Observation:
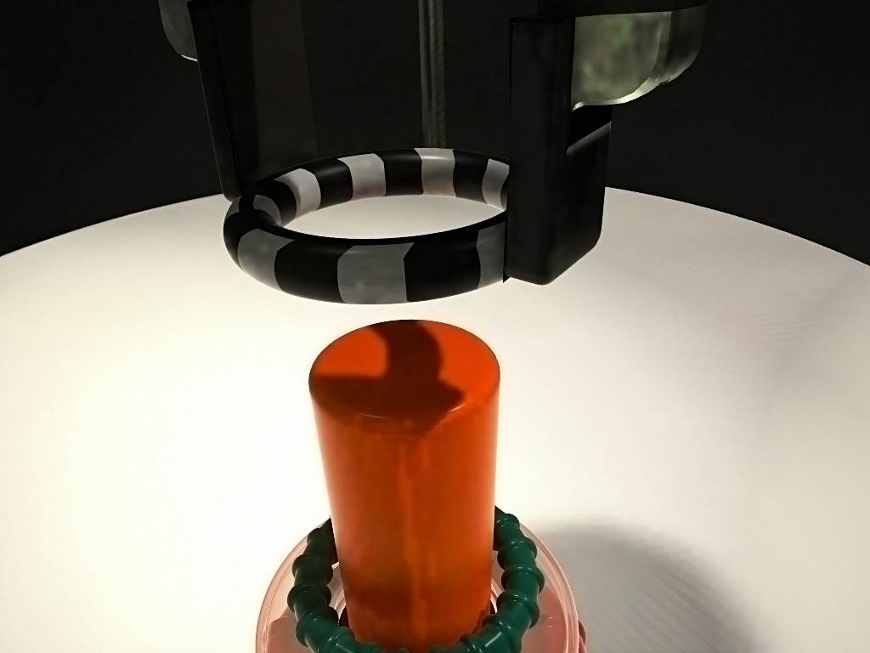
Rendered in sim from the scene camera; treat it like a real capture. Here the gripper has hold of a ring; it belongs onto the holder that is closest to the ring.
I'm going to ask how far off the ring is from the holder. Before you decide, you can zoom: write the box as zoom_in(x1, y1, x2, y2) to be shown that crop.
zoom_in(210, 70, 670, 530)
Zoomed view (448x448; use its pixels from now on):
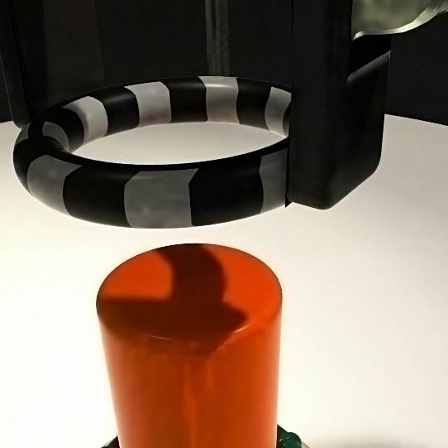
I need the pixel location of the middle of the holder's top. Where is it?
(188, 282)
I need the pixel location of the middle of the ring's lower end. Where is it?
(180, 165)
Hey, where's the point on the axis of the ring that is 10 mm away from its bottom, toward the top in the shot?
(176, 114)
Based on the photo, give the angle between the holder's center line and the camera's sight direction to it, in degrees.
57.4
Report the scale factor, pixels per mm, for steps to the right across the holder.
4.6
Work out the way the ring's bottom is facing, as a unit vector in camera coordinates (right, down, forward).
[0.04, 0.87, 0.49]
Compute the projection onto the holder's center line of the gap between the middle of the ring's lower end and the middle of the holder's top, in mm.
28.2
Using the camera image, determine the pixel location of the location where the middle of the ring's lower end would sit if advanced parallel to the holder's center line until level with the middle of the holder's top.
(188, 288)
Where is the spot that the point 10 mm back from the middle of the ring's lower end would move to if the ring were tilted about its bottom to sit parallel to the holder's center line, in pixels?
(177, 114)
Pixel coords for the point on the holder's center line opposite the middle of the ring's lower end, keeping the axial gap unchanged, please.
(180, 160)
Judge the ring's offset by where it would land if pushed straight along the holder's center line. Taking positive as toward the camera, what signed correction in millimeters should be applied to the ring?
-2.2 mm
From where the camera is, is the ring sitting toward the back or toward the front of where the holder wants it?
front
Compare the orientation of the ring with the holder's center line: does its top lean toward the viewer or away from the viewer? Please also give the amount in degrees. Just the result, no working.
0.3° away
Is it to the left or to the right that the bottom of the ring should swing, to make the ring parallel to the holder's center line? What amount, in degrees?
0.6° left
